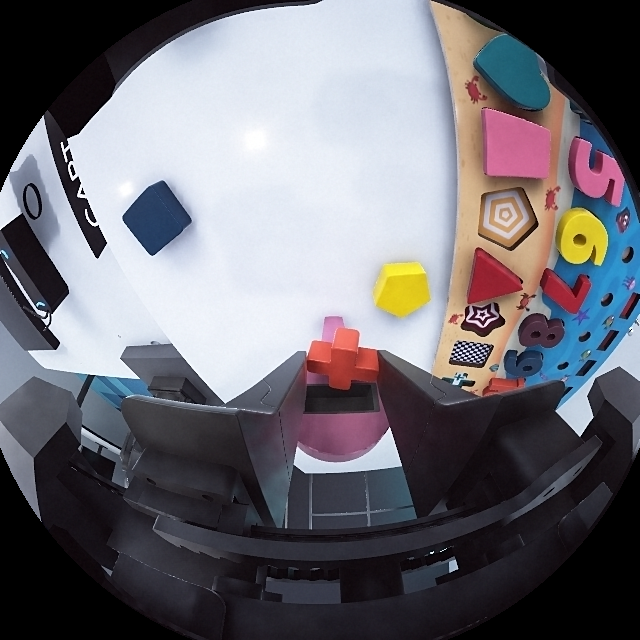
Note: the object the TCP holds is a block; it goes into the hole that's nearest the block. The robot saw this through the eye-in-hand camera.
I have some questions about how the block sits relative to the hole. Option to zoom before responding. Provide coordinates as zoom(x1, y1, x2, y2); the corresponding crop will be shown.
zoom(240, 300, 390, 450)
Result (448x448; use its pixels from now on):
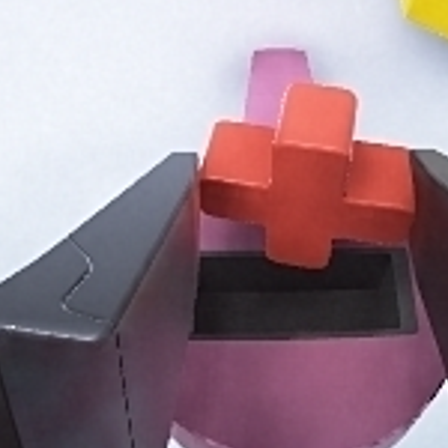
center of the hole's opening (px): (293, 293)
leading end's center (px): (300, 237)
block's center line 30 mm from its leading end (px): (316, 127)
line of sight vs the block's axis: 31.3 degrees
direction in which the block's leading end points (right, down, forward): [-0.01, 0.71, 0.70]
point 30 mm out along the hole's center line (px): (307, 196)
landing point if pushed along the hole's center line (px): (298, 250)

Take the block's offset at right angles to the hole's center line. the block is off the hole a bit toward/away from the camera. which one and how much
away, 8.8 mm

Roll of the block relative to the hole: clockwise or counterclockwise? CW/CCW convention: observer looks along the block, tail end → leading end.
clockwise

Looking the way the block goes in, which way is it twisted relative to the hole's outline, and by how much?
Clockwise, 11.6°

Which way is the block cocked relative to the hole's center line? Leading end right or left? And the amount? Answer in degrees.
left, 0.3 degrees

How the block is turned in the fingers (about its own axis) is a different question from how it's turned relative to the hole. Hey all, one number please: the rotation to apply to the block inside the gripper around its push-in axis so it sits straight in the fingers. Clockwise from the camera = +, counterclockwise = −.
-11.8°

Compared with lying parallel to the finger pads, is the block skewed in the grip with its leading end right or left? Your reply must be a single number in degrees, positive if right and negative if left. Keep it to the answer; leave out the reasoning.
-0.2
